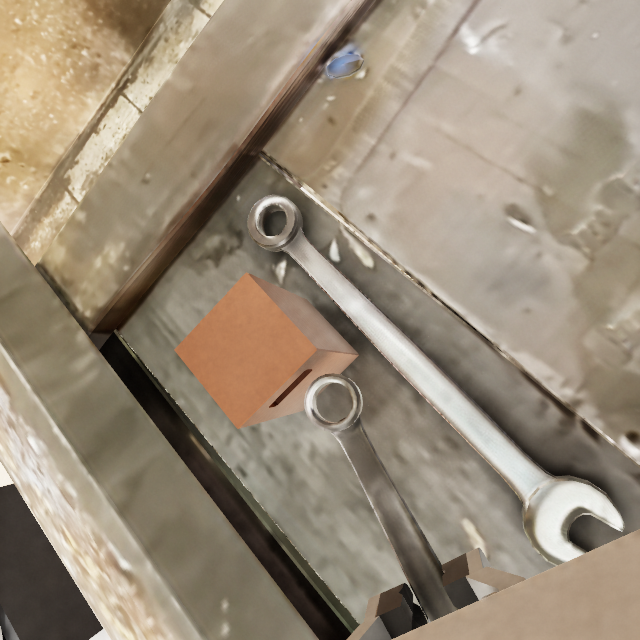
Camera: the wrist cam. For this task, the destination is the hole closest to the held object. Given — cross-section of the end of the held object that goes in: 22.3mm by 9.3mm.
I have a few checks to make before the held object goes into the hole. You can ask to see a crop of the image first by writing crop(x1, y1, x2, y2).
crop(260, 250, 550, 540)
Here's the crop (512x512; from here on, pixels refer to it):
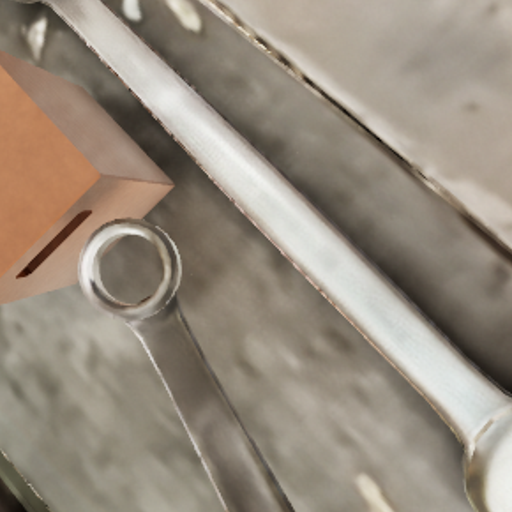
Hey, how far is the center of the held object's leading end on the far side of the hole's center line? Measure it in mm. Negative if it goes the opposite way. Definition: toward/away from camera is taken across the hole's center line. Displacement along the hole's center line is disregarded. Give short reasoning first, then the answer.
Leading end at (106, 225), hole at (54, 244)
Gap along the axis ≈ 7.1 mm
Pushed straight in, it lands at (85, 202)
Its miss has a component of 10.5 px toward the camera
Scale that way ≈ 0.91 px/mm
Offset = 10.5 / 0.91 = 11.5 mm
=> -11.5
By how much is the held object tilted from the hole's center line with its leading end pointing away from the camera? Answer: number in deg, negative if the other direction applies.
-2
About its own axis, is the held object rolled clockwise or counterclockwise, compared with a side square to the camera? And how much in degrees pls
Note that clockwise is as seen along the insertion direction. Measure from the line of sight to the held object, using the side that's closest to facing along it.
counterclockwise, 9 degrees
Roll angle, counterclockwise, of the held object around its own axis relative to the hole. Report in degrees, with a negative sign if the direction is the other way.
-7
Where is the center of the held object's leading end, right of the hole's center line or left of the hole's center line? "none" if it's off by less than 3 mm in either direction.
right
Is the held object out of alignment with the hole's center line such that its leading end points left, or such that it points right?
right
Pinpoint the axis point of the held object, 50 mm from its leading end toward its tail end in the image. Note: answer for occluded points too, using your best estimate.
(218, 433)
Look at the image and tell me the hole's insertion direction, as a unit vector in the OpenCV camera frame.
[-0.66, -0.70, 0.27]
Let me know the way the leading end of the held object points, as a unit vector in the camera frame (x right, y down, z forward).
[-0.47, -0.84, 0.26]
